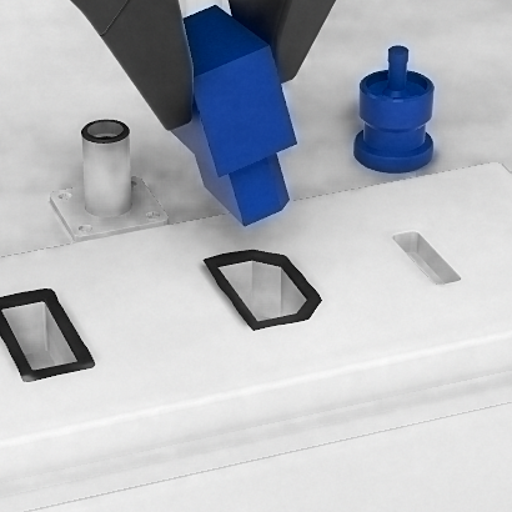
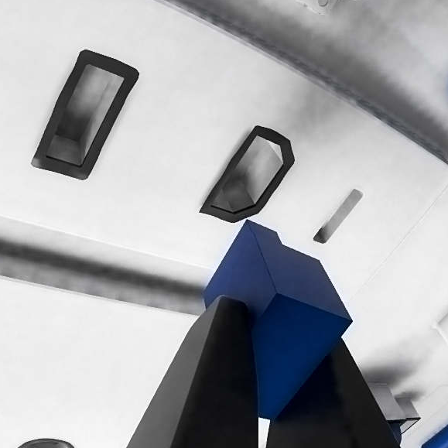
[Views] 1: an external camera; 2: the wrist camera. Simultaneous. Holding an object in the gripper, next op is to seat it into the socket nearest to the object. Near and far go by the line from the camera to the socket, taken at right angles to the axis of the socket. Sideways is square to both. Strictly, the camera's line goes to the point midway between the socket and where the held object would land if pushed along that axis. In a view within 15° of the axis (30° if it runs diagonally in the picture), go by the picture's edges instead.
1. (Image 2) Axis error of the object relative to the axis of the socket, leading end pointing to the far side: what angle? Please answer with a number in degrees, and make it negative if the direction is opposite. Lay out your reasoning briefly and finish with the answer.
If it were straight, the object would be seen about 48° from end-on
It's seen about 34° from end-on
Its tail end leans 48 - 34 = 14° to the near side, so its leading end points to the far side
Answer: 14
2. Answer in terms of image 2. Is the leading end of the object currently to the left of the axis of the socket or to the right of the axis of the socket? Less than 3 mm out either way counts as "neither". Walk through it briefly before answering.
Leading end at (243, 265), socket at (251, 179)
Gap along the axis ≈ 21.0 mm
Pushed straight in, it lands at (212, 197)
Its miss has a component of 43.1 px left
Scale that way ≈ 4.81 px/mm
Offset = 43.1 / 4.81 = 9.0 mm
Answer: left
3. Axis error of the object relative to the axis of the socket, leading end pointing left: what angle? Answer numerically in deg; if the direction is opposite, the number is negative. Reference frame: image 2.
-3
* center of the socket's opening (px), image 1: (265, 285)
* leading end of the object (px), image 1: (248, 195)
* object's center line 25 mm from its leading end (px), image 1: (204, 45)
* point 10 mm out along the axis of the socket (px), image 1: (265, 230)
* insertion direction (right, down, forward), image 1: [0.05, 0.85, 0.52]
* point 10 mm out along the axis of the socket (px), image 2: (268, 207)
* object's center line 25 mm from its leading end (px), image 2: (274, 361)
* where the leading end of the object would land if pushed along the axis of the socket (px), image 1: (247, 314)
